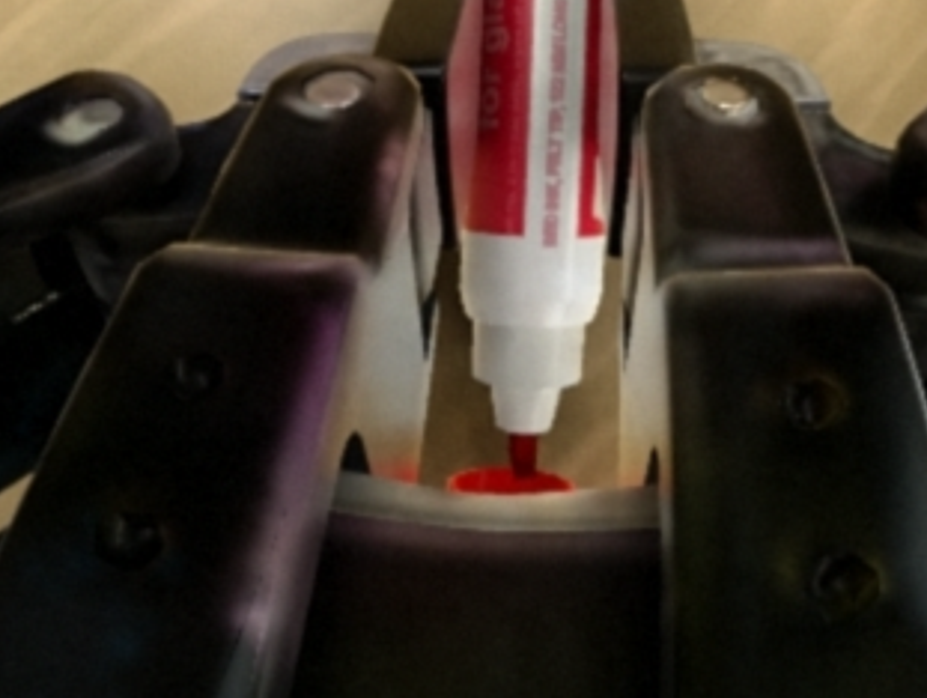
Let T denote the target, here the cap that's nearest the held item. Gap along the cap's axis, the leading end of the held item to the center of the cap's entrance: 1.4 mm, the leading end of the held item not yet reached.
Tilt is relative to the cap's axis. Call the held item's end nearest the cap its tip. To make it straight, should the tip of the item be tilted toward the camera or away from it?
The tip should be tilted 3° toward the camera.
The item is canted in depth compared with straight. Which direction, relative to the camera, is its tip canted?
Away from the camera
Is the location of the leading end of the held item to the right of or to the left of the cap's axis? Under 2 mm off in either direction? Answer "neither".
neither
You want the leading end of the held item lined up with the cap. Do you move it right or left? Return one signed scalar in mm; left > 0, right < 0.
+1
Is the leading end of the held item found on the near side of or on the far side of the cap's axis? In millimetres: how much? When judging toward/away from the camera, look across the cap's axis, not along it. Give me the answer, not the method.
0 mm
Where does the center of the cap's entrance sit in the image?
[511, 486]
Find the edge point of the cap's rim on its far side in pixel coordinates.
[512, 470]
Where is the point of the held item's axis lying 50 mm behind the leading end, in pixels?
[541, 75]
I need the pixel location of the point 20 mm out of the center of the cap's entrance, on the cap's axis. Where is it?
[517, 331]
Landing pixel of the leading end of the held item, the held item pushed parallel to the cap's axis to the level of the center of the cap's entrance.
[522, 485]
